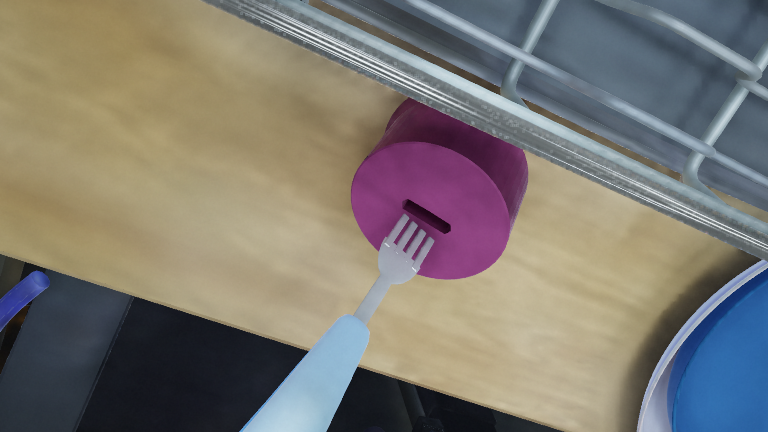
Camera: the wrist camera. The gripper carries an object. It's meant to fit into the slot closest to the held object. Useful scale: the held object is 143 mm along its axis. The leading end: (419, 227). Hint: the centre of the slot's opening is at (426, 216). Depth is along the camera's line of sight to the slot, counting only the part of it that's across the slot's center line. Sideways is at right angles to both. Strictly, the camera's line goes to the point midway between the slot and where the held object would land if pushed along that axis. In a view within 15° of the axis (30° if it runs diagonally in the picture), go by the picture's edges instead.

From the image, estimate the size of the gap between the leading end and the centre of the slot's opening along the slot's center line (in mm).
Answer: 2.4
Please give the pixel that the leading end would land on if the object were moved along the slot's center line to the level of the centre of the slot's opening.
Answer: (421, 223)
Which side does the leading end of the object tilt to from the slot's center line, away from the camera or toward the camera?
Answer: toward
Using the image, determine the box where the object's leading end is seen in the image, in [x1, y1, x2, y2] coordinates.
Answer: [402, 212, 435, 241]
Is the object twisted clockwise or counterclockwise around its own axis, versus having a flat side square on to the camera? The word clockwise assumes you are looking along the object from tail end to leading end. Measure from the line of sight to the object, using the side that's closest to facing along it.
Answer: clockwise
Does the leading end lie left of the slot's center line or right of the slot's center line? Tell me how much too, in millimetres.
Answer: 0.4 mm left
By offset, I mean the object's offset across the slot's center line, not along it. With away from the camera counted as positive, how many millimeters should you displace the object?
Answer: -5.1 mm
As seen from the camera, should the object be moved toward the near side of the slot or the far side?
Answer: near
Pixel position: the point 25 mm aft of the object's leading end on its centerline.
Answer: (394, 267)
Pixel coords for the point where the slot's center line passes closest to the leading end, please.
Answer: (424, 219)
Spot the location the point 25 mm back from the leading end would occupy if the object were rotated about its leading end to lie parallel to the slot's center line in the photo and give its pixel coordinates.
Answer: (398, 264)
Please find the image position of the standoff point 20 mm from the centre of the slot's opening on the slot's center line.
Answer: (410, 245)
